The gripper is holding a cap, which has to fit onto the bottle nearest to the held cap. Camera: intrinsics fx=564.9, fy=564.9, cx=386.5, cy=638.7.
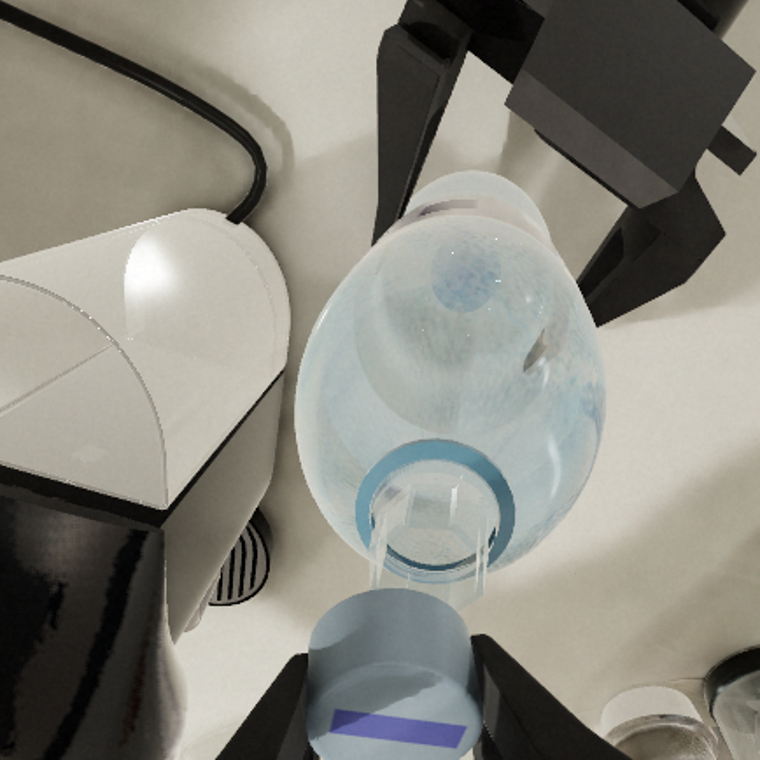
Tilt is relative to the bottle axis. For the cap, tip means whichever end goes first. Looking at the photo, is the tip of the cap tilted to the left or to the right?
To the left.
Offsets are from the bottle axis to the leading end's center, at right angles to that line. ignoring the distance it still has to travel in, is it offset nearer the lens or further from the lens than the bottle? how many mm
further from the lens, 9 mm
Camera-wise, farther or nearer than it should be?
Farther
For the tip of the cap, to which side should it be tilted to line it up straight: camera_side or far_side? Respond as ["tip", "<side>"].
["tip", "camera_side"]
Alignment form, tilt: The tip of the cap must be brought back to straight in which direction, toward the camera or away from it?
The tip must be brought back 2° toward the camera.
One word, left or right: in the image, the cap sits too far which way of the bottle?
left
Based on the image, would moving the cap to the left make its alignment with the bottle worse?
Yes
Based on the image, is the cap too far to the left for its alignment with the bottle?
Yes
